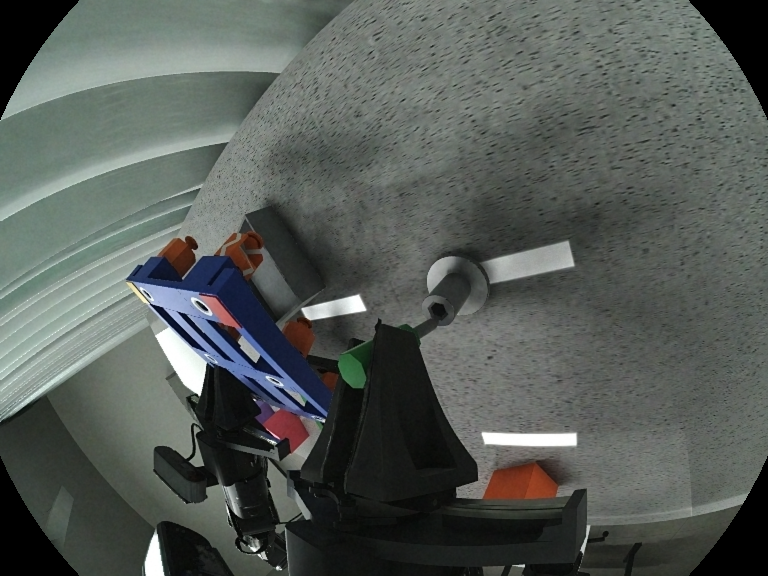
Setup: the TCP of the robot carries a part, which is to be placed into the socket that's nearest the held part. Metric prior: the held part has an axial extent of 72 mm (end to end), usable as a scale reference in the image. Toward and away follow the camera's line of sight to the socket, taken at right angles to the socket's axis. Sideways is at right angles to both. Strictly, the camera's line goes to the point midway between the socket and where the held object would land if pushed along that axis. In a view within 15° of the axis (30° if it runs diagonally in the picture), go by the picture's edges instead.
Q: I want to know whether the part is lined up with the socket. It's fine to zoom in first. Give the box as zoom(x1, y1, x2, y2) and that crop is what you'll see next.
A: zoom(390, 280, 490, 380)
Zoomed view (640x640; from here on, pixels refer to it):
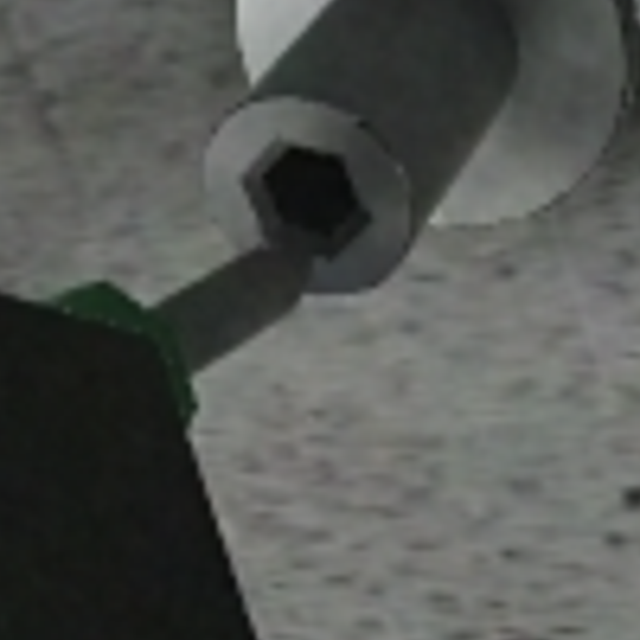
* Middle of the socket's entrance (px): [305, 199]
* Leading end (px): [303, 260]
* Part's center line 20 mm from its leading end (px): [189, 331]
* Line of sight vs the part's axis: 35 deg
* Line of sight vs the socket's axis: 39 deg
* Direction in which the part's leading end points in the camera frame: [0.63, -0.21, 0.75]
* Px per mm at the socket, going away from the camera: 8.3
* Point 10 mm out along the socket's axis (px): [262, 253]
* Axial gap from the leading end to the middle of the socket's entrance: 4 mm
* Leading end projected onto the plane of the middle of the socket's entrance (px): [322, 236]
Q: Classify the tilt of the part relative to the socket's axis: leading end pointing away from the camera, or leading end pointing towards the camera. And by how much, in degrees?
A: Away, 7 deg
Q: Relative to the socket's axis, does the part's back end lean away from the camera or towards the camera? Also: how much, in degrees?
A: Towards, 7 deg
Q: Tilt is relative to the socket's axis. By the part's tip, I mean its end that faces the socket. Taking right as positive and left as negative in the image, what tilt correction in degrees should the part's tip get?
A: -12°
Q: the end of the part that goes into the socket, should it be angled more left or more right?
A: left
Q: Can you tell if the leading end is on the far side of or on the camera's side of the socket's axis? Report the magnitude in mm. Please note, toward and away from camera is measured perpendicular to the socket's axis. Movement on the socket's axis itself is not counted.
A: Far side, 2 mm
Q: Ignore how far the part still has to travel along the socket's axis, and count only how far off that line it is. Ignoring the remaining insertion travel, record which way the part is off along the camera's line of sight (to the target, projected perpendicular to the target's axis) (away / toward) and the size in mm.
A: Away, 2 mm
